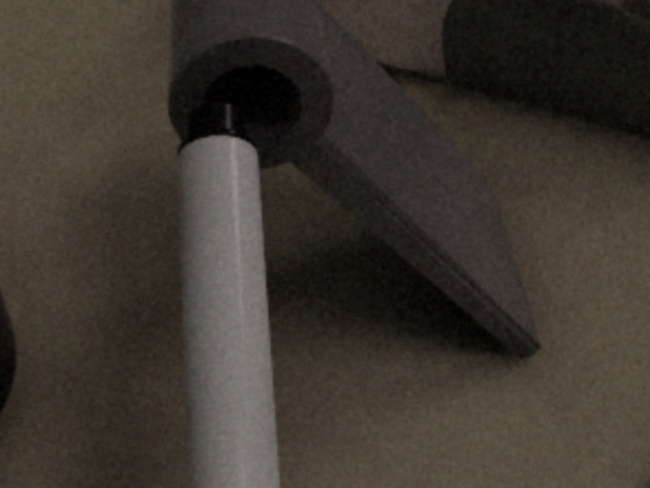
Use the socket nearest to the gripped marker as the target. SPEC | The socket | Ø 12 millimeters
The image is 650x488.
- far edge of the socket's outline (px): (253, 146)

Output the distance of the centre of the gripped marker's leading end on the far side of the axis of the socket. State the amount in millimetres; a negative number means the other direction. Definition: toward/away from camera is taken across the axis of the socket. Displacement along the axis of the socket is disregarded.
-1.2

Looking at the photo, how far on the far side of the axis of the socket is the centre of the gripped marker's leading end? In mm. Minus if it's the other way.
-1.2
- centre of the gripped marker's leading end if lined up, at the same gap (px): (253, 123)
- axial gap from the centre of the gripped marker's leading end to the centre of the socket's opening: 3.4 mm
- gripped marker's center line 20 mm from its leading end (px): (223, 270)
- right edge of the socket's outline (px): (301, 103)
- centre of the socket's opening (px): (251, 106)
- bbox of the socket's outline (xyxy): [201, 65, 301, 146]

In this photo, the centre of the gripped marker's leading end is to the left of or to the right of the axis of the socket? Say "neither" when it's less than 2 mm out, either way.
left

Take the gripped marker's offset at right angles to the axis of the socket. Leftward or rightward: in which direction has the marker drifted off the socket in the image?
Leftward
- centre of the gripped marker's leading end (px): (215, 117)
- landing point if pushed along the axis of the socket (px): (215, 101)

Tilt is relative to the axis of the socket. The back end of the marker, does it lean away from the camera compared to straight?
Yes

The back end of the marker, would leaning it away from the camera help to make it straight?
No
